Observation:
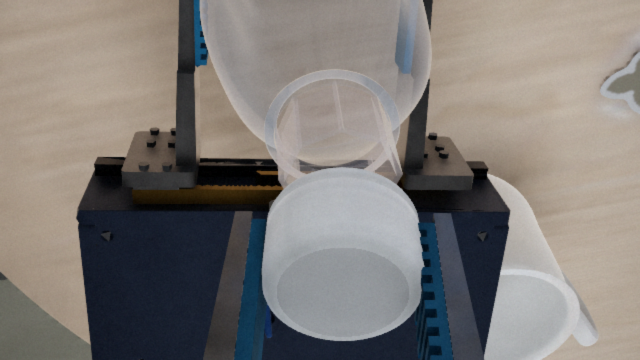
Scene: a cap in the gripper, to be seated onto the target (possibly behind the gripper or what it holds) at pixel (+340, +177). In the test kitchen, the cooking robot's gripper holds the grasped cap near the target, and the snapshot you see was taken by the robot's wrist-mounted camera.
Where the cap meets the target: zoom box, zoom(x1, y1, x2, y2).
zoom(230, 90, 480, 340)
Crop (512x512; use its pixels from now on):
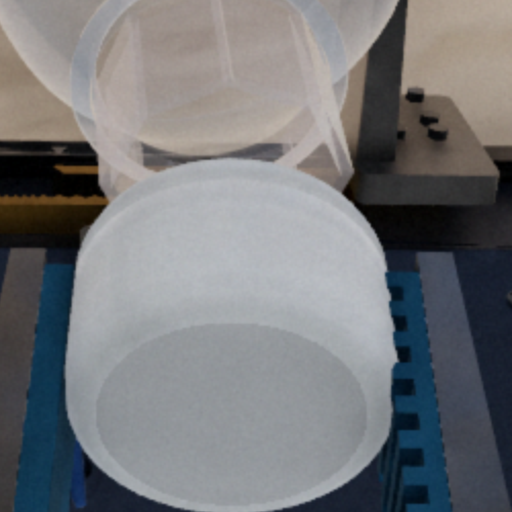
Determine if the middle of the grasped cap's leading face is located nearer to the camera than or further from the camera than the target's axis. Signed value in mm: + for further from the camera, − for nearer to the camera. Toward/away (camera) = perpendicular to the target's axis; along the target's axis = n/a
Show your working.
Leading end at [230, 265], target at [226, 179]
Gap along the axis ≈ 7.4 mm
Pushed straight on, it lands at [224, 219]
Its miss has a component of 39.7 px further from the camera
Scale that way ≈ 6.85 px/mm
Offset = 39.7 / 6.85 = 5.8 mm
Answer: +5.8
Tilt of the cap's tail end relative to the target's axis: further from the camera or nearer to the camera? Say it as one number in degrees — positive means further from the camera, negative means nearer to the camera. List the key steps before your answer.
If it were straight, the cap would be seen about 44° from end-on
It's seen about 43° from end-on
Its tail end leans 44 - 43 = 1° nearer to the camera, so its leading end points further from the camera
Answer: -1
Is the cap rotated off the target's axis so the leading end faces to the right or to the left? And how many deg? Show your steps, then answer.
Leading end at [230, 265]
20 mm back along its center line: [231, 405]
If it were straight, that would be at [250, 407]
The difference has a component of 19.0 px to the left
At about 10.34 px/mm, that's 19.0 / 10.34 = 1.8 mm
Its tail end leans asin(1.8 / 20) = 5° that way, so its leading end points to the right
Answer: right, 5°
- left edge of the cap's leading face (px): [85, 277]
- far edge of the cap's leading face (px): [245, 367]
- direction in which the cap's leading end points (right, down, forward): [0.02, -0.63, 0.77]
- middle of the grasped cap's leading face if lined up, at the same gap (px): [233, 224]
